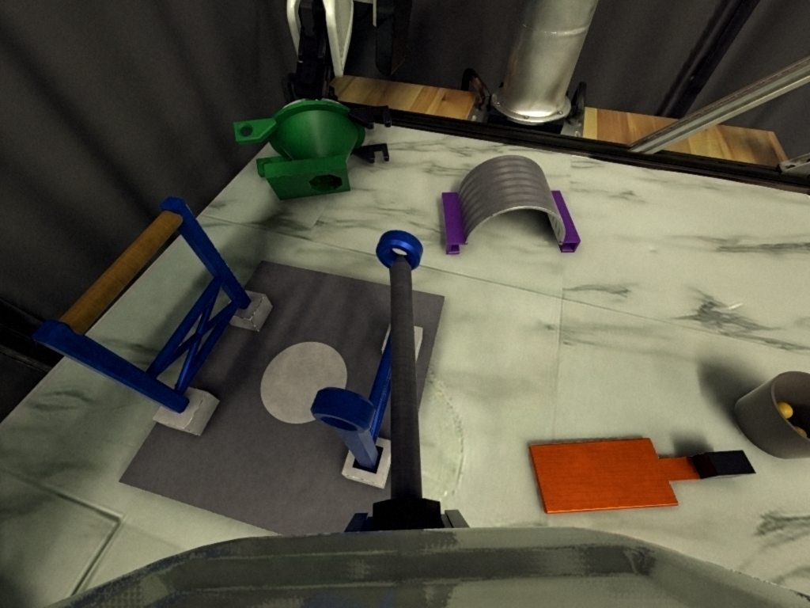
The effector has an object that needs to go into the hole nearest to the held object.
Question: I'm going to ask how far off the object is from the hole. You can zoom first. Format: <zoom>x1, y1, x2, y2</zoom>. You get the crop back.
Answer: <zoom>350, 220, 450, 320</zoom>
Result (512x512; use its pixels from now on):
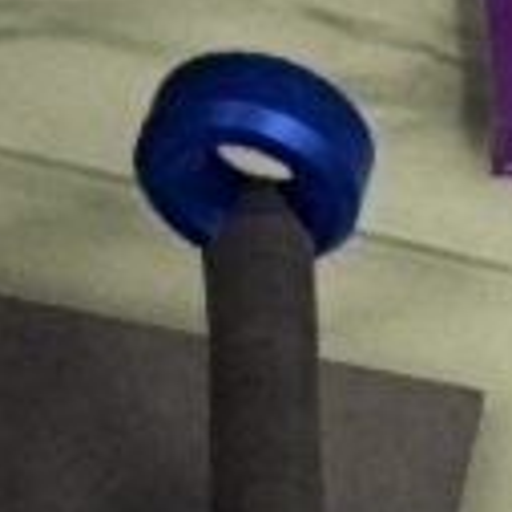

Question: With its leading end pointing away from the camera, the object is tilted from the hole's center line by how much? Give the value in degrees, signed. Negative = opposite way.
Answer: 6

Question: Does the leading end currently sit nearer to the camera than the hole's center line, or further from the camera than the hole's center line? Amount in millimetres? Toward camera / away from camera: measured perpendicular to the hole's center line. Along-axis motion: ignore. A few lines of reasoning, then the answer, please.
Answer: Leading end at [259, 189], hole at [241, 199]
Gap along the axis ≈ 1.7 mm
Pushed straight in, it lands at [263, 179]
Its miss has a component of 26.4 px nearer to the camera
Scale that way ≈ 5.56 px/mm
Offset = 26.4 / 5.56 = 4.7 mm
Answer: 4.7 mm nearer

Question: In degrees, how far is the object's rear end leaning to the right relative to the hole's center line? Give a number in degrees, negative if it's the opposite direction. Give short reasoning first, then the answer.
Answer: Leading end at [259, 189]
30 mm back along its center line: [264, 399]
If it were straight, that would be at [188, 397]
The difference has a component of 72.5 px to the right
At about 9.46 px/mm, that's 72.5 / 9.46 = 7.7 mm
Its rear end leans asin(7.7 / 30) = 15° that way, so its leading end points to the left
Answer: 15

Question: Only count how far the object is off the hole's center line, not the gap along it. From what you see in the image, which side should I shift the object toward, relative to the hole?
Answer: The left

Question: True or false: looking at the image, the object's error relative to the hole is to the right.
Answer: True

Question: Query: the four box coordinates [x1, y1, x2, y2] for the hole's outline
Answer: [175, 149, 307, 246]

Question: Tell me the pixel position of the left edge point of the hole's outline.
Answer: [174, 175]

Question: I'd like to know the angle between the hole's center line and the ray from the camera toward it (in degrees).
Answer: 50
